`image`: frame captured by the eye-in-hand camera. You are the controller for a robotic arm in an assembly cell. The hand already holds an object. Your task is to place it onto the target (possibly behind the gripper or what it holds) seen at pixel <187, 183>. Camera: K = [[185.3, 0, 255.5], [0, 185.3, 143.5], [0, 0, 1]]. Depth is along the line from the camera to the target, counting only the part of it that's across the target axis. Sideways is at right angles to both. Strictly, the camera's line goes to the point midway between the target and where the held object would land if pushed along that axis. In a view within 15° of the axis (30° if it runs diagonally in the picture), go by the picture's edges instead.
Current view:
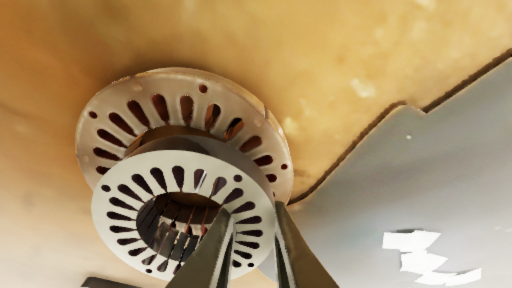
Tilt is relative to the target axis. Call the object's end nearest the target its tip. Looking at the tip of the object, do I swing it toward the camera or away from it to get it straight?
Toward
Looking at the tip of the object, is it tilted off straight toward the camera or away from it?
Away
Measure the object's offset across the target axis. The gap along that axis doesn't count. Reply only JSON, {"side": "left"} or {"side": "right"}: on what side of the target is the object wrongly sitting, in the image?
{"side": "right"}
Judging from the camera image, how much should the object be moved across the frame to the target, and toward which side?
10 mm toward the left
